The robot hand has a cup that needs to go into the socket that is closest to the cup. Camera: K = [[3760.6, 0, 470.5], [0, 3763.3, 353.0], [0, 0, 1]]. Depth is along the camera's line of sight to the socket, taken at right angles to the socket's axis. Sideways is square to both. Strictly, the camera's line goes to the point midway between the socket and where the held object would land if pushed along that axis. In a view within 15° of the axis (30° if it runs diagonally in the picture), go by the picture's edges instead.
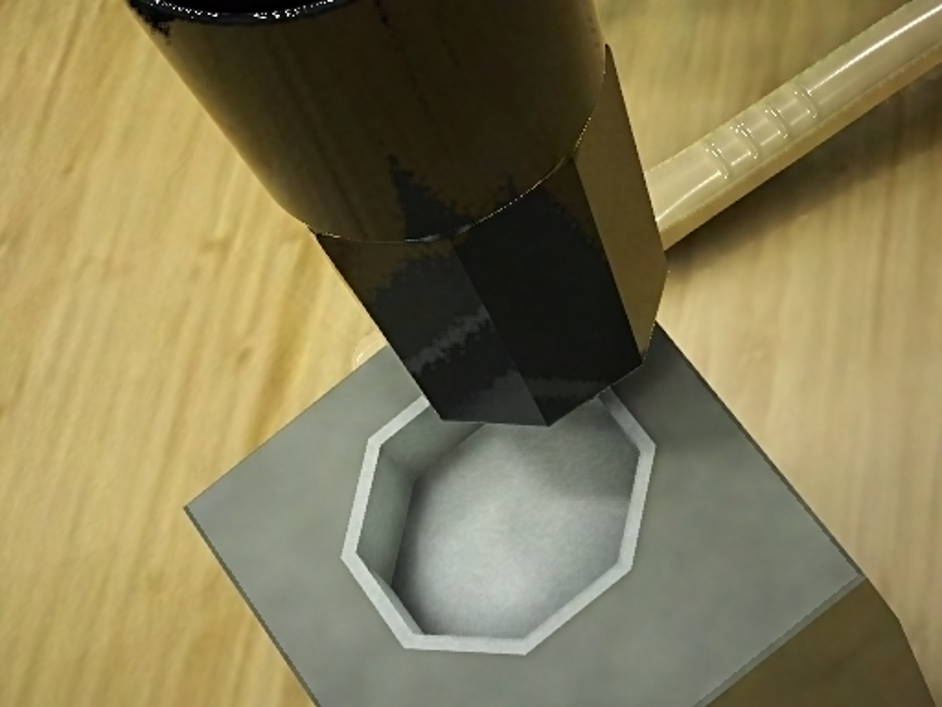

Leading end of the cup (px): [530, 315]
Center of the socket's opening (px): [496, 502]
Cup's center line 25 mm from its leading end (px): [492, 234]
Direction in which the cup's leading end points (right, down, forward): [0.29, 0.57, 0.77]
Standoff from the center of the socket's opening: 9 mm
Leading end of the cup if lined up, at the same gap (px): [477, 481]
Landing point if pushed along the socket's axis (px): [549, 338]

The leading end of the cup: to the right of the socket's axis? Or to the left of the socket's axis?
Right

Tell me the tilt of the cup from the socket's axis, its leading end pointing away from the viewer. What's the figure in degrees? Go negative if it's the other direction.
-3

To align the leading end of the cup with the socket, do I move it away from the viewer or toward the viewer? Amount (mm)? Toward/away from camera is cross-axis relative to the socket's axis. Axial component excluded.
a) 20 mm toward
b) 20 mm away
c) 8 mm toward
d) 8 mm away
a

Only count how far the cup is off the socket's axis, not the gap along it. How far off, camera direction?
20 mm too far from the camera.
